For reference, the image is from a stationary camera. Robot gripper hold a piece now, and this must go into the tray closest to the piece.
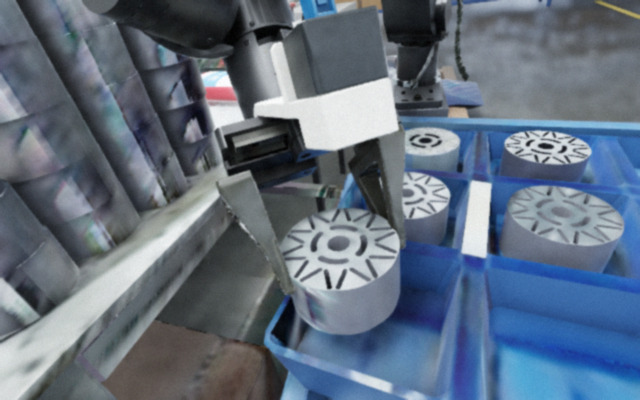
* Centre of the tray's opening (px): [371, 298]
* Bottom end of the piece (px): [345, 286]
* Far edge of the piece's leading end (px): [343, 249]
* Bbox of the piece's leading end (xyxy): [292, 249, 400, 334]
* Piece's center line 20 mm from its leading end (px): [342, 266]
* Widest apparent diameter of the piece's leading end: 108 px
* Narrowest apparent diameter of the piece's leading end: 85 px
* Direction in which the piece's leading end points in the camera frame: [0.14, 0.81, 0.56]
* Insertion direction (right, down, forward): [0.13, 0.81, 0.57]
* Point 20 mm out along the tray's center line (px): [370, 278]
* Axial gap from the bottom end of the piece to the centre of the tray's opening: 3.1 mm
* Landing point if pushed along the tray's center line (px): [345, 289]
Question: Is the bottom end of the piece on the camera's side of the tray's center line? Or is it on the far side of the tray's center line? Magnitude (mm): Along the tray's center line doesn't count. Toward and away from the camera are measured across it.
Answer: 9.5 mm to the far side
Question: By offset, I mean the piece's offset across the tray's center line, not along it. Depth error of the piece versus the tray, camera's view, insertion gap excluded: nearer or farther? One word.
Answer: farther
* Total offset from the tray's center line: 19.4 mm
